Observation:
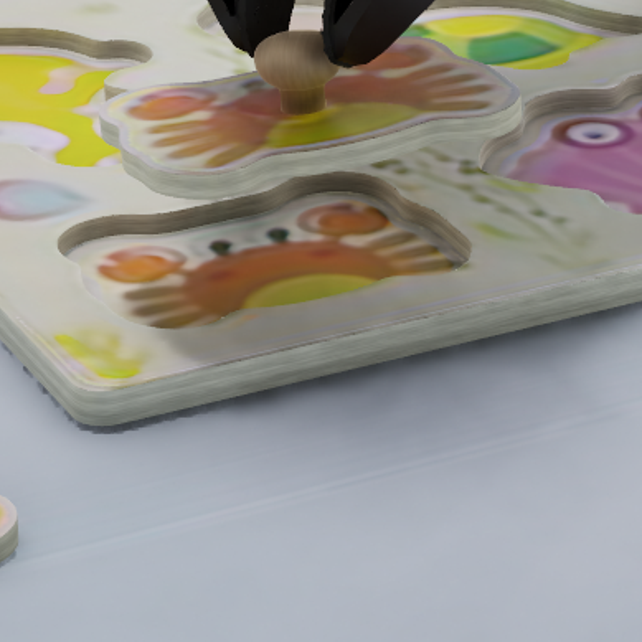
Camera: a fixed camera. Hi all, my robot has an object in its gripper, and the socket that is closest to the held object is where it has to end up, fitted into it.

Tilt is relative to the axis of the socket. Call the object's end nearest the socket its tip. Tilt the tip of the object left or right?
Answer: Left
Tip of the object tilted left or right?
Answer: Right
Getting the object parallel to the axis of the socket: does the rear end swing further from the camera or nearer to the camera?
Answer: Nearer
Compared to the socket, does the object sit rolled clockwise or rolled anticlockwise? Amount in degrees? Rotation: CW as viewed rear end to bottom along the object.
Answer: Clockwise, 3°
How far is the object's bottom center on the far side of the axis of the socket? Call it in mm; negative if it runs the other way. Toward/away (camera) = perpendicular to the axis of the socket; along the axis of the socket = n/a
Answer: -13.6
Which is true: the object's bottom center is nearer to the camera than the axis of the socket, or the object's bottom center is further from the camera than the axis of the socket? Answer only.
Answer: Nearer
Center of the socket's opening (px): x=261, y=245
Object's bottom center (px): x=306, y=125
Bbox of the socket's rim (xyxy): [60, 173, 468, 327]
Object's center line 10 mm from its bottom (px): x=300, y=62
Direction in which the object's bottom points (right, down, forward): [0.10, 0.94, 0.33]
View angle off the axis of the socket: 66°
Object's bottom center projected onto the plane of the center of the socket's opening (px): x=310, y=281
